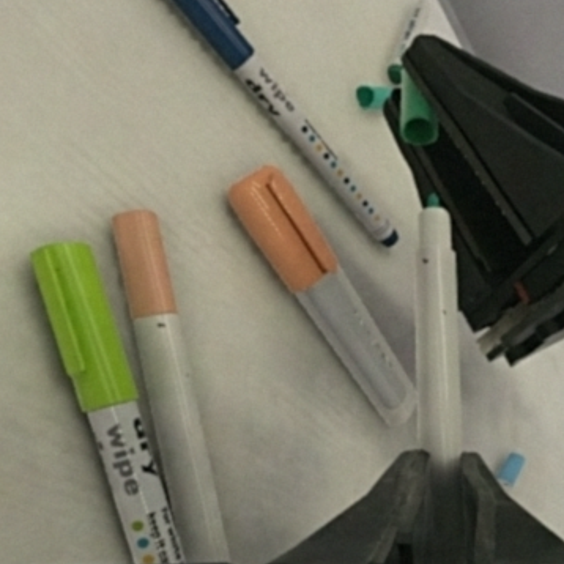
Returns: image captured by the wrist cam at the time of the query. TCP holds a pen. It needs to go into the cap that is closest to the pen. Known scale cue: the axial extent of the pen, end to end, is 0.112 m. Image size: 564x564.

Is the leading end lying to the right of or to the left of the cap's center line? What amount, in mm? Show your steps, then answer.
Leading end at [432, 194], cap at [419, 131]
Gap along the axis ≈ 28.7 mm
Pushed straight in, it lands at [431, 126]
Its miss has a component of 12.7 px to the right
Scale that way ≈ 3.12 px/mm
Offset = 12.7 / 3.12 = 4.1 mm
Answer: 4.1 mm right
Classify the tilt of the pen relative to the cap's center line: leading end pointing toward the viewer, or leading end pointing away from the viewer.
Toward
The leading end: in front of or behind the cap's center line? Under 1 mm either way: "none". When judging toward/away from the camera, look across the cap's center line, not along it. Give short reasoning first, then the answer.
Leading end at [432, 194], cap at [419, 131]
Gap along the axis ≈ 28.7 mm
Pushed straight in, it lands at [431, 126]
Its miss has a component of 5.2 px toward the viewer
Scale that way ≈ 2.61 px/mm
Offset = 5.2 / 2.61 = 2.0 mm
Answer: In front
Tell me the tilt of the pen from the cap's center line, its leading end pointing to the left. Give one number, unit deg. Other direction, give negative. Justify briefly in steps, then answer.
Leading end at [432, 194]
50 mm back along its center line: [437, 360]
If it were straight, that would be at [434, 343]
The difference has a component of 4.0 px to the right
At about 3.76 px/mm, that's 4.0 / 3.76 = 1.1 mm
Its tail end leans asin(1.1 / 50) = 1° that way, so its leading end points to the left
Answer: 1
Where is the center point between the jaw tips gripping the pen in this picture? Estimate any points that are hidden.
[438, 449]
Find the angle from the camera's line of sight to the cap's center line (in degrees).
40
